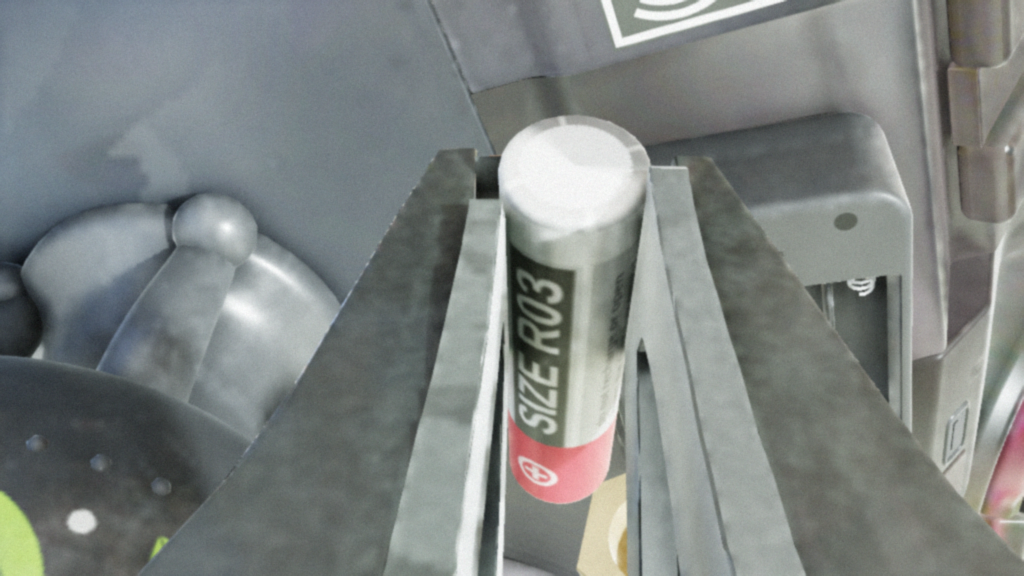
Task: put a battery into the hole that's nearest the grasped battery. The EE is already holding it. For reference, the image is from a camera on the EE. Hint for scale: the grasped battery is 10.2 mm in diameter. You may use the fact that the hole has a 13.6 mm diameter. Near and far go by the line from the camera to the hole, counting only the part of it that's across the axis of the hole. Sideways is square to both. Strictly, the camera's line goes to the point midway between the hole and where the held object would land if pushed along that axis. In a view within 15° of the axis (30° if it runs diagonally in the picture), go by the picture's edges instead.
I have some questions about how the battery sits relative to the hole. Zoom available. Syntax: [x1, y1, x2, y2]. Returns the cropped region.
[260, 26, 810, 576]
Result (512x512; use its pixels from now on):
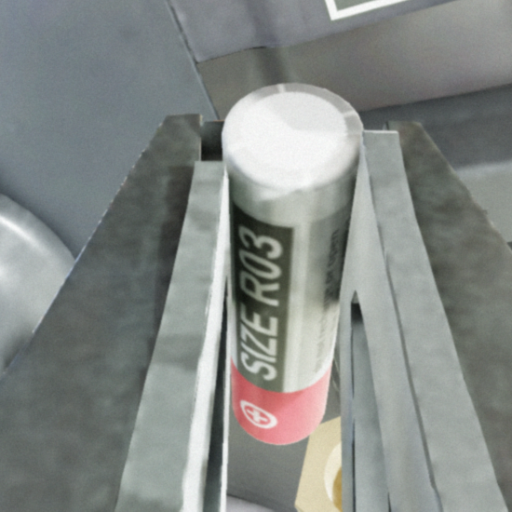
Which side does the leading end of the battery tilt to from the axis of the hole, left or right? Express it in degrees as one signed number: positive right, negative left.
-14
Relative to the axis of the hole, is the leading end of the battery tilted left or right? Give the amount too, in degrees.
14 degrees left
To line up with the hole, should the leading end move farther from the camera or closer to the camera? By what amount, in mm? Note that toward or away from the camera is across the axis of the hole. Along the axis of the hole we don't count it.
2 mm farther
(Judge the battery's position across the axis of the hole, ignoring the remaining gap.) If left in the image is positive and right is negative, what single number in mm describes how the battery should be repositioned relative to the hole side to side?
-7 mm
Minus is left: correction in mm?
7 mm
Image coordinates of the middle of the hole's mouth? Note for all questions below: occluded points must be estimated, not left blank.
(371, 474)
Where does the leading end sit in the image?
(278, 408)
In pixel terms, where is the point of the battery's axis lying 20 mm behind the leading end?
(283, 312)
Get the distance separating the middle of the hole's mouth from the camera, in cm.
13.3 cm
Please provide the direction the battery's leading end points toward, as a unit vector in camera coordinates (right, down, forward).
[0.02, 0.59, 0.81]
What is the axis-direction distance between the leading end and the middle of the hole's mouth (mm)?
33
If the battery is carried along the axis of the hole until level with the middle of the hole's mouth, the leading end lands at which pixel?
(336, 508)
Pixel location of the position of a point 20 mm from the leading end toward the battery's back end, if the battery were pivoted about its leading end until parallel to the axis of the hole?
(226, 318)
